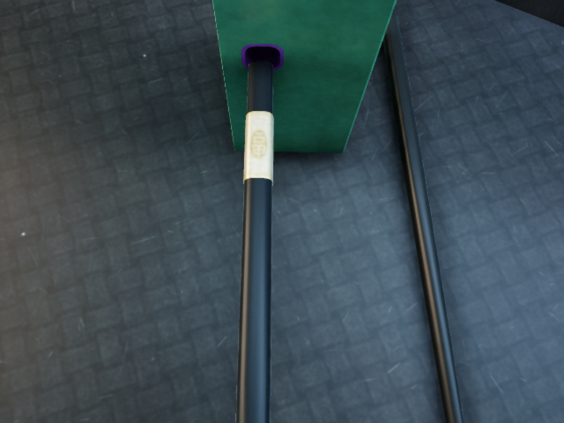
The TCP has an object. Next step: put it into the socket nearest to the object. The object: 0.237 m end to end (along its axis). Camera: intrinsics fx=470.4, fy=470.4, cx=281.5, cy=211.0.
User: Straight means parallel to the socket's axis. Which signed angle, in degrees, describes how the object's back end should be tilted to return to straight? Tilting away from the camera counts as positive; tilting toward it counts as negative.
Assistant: +3°

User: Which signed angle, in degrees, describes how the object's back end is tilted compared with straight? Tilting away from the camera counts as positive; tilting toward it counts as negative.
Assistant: -3°

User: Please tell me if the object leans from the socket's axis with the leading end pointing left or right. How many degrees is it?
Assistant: left, 1 degree

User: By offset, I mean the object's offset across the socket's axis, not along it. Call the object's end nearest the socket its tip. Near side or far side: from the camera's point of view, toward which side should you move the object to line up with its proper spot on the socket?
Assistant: Near side

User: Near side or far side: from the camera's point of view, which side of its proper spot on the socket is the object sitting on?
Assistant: Far side

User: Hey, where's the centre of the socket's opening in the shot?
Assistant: (262, 57)

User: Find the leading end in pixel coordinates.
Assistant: (260, 67)

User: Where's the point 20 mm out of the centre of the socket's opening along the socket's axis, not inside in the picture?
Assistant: (260, 120)

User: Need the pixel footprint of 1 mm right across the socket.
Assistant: 3.6

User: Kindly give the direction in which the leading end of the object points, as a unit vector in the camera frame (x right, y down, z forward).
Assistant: [0.00, -0.93, 0.37]

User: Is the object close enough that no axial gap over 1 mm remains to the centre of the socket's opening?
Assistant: yes

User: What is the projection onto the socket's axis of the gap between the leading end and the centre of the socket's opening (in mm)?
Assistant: 0.8 mm

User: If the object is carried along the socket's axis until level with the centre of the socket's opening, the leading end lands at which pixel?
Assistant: (261, 65)
